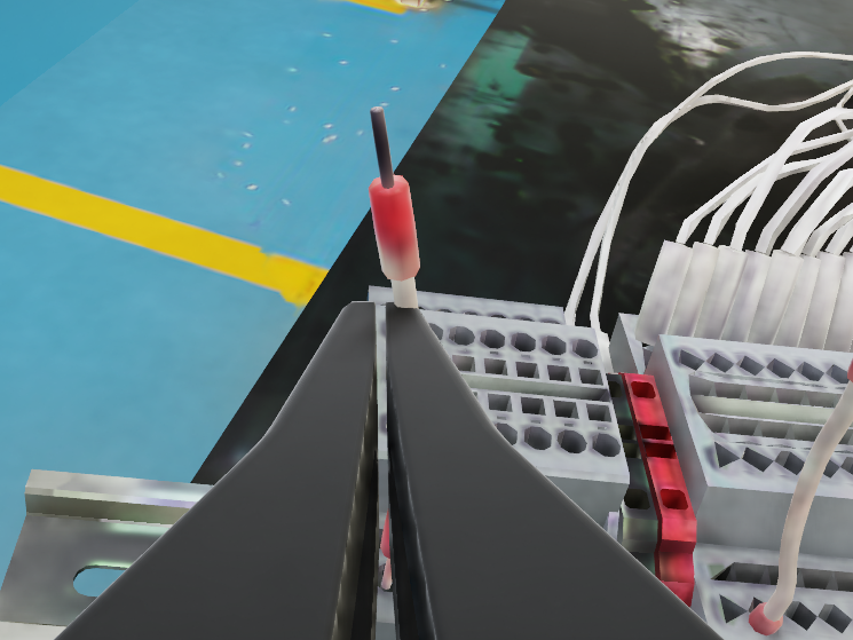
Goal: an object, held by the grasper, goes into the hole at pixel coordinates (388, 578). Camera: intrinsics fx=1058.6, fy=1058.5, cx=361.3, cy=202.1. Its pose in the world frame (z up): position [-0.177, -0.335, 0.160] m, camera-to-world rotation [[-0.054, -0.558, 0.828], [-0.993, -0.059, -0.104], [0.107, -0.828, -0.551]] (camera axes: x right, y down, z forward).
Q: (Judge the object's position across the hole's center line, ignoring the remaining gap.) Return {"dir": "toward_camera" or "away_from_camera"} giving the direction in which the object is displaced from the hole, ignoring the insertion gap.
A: {"dir": "toward_camera"}

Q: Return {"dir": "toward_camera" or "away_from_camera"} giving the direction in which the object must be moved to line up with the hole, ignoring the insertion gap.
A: {"dir": "away_from_camera"}

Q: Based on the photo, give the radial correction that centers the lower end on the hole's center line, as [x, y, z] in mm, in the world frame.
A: [2.3, -0.5, 0.0]

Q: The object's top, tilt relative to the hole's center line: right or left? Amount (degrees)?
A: 8° left

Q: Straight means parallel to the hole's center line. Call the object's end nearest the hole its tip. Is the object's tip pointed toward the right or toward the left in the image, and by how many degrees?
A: Toward the right, 8°

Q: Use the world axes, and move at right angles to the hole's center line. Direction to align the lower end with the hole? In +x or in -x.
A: +x

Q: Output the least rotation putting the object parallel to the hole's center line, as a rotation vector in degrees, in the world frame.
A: [9, 4, 0]

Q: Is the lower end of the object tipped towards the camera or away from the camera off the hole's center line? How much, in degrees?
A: 6° away

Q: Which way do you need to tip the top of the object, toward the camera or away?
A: away

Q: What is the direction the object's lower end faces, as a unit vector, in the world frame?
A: [0.06, -0.15, -0.99]

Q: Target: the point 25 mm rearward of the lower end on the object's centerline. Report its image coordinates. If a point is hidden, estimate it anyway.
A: (381,468)

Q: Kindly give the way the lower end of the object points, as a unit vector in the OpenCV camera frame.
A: [0.04, 0.79, 0.61]

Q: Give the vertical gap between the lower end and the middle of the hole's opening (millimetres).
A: 1.5

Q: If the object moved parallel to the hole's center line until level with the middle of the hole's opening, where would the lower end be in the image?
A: (385,592)

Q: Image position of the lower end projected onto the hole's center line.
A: (389,571)

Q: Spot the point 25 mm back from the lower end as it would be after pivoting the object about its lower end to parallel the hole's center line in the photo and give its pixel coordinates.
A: (411,457)

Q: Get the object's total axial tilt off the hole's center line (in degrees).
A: 9
